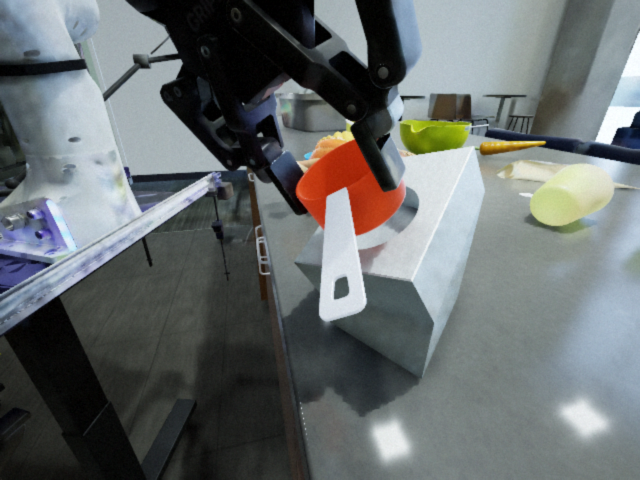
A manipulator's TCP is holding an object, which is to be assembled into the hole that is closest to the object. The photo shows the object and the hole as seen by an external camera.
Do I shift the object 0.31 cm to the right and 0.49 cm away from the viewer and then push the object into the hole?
Yes. It's already straight, so go ahead.
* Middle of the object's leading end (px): (363,208)
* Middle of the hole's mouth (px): (372,214)
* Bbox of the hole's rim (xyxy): [332, 184, 418, 249]
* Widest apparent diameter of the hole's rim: 95 px
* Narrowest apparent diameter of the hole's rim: 53 px
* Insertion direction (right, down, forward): [0.49, 0.68, 0.55]
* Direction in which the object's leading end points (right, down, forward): [0.50, 0.68, 0.53]
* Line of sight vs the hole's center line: 55°
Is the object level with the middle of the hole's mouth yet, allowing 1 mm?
No
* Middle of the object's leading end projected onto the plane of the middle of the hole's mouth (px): (370,220)
